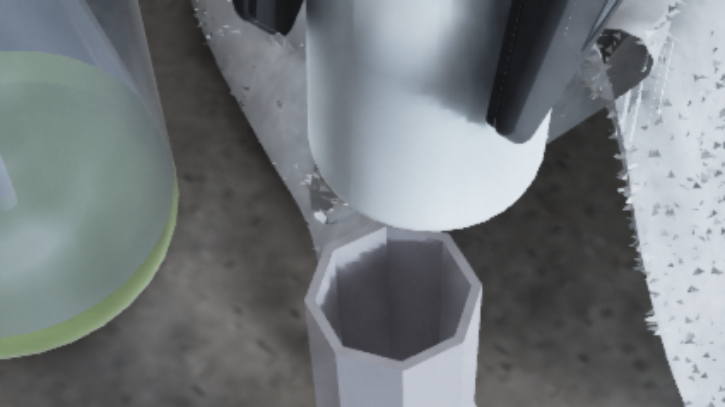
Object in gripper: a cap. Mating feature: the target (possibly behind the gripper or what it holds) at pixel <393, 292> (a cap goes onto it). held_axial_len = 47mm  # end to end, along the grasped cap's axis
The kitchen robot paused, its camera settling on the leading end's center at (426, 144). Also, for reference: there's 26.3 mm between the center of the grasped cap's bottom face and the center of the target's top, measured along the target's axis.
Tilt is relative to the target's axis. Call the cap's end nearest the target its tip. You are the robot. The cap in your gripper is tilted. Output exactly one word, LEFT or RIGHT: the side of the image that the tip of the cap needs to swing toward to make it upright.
RIGHT
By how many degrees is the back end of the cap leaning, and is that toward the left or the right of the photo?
2°, toward the right.
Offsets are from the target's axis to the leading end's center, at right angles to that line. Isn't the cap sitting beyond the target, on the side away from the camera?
Yes
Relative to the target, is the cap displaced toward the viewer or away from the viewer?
Away from the viewer
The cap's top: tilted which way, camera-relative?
Away from the camera.
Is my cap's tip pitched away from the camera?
No.
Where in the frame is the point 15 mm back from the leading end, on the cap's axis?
(432, 65)
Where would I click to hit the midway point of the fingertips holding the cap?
(388, 82)
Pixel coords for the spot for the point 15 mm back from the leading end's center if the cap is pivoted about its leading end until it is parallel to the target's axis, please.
(427, 72)
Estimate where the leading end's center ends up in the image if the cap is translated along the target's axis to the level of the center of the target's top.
(425, 251)
